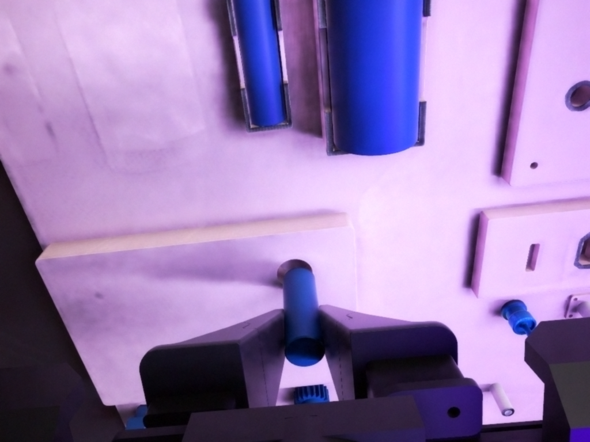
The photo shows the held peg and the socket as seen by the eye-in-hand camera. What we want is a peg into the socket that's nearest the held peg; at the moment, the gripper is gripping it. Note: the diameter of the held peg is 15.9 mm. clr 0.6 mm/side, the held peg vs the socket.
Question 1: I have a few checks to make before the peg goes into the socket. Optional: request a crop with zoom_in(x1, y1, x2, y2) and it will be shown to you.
zoom_in(230, 260, 390, 420)
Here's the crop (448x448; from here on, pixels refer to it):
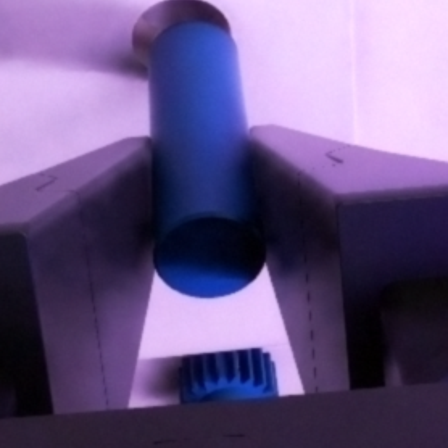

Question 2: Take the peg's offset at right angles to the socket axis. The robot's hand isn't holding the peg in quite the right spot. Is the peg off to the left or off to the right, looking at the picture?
It's off to the right.

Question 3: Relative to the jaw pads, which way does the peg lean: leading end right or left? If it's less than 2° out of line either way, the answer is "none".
none

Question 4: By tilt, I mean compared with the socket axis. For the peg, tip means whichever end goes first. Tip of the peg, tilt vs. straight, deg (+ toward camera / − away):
-4°

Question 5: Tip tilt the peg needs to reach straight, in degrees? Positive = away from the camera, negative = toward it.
-4°

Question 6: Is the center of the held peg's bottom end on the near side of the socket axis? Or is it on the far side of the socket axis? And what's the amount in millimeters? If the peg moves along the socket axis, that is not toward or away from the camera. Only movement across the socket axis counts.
far side, 2.8 mm

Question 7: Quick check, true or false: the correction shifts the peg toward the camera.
True

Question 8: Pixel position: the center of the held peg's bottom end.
(193, 57)

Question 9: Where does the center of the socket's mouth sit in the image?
(181, 38)

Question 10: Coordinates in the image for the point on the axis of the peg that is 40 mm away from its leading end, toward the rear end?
(206, 212)

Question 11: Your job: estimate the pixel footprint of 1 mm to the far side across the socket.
4.6

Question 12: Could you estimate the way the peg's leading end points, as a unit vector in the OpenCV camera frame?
[-0.04, -0.45, 0.89]

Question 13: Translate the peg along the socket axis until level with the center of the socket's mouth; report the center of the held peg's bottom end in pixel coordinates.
(192, 50)
